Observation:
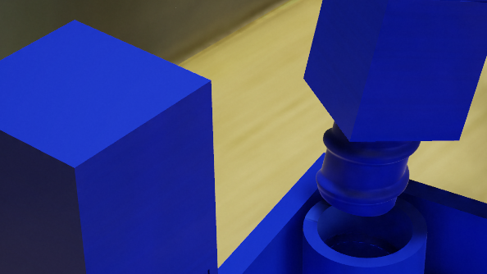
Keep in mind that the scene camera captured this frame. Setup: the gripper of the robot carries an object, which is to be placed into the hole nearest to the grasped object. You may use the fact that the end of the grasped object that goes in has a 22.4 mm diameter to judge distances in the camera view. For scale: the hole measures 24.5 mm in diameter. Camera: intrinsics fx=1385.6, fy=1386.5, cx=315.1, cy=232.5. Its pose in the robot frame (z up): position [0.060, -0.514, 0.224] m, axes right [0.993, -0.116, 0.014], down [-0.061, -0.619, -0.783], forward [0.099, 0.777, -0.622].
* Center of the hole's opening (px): (365, 227)
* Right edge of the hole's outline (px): (413, 229)
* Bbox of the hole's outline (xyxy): [316, 198, 413, 257]
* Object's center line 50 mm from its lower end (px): (405, 15)
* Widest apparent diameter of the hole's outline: 96 px
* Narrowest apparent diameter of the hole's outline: 59 px
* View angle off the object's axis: 60°
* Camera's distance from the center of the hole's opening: 35.2 cm
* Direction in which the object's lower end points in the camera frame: [-0.22, 0.82, 0.53]
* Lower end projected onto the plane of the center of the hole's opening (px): (354, 220)

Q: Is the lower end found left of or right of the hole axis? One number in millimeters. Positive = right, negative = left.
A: -3

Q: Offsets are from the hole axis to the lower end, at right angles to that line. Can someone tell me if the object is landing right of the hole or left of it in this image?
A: It's landing left of it.

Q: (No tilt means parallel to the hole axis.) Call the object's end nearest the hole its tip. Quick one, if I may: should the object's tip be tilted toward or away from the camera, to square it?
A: Away

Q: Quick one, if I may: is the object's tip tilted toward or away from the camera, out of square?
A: Toward

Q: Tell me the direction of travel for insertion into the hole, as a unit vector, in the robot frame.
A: [0.00, 0.00, -1.00]

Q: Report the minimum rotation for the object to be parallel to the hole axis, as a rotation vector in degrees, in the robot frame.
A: [4, -12, 0]

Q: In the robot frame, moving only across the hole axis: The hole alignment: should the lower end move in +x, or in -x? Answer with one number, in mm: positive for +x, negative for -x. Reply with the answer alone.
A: +2

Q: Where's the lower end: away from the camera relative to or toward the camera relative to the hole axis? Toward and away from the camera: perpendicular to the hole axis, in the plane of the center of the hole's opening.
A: Away

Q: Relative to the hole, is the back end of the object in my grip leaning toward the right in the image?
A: Yes

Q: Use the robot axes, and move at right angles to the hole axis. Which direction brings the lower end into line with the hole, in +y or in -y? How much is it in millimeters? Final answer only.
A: -y, 3 mm

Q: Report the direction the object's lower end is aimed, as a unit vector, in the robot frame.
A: [-0.22, -0.06, -0.97]
